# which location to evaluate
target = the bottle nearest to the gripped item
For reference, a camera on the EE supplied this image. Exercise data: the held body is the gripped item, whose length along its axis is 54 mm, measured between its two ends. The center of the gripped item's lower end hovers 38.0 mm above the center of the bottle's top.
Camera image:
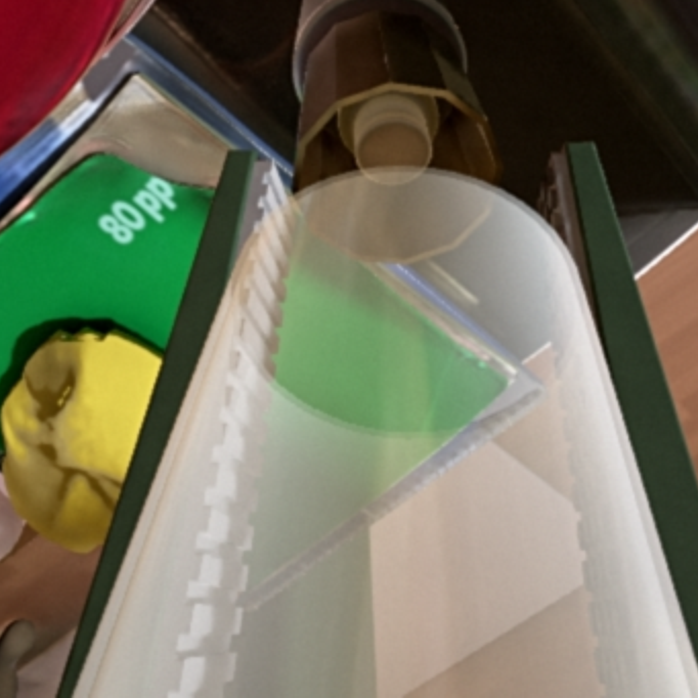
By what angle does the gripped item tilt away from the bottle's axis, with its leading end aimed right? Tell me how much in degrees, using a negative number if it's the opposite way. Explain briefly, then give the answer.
Leading end at (405, 314)
30 mm back along its center line: (396, 570)
If it were straight, that would be at (439, 565)
The difference has a component of 43.3 px left
At about 11.09 px/mm, that's 43.3 / 11.09 = 3.9 mm
Its rear end leans asin(3.9 / 30) = 7° that way, so its leading end points right
Answer: 7
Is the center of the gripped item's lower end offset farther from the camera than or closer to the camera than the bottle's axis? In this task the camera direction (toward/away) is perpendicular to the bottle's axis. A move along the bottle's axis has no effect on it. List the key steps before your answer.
Leading end at (405, 314), bottle at (398, 180)
Gap along the axis ≈ 38.0 mm
Pushed straight on, it lands at (384, 164)
Its miss has a component of 18.2 px closer to the camera
Scale that way ≈ 4.48 px/mm
Offset = 18.2 / 4.48 = 4.1 mm
Answer: Closer
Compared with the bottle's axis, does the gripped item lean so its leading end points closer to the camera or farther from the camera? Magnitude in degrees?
0°
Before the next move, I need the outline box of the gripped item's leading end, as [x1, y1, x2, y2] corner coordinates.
[230, 165, 583, 436]
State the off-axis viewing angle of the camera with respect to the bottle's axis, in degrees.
34°
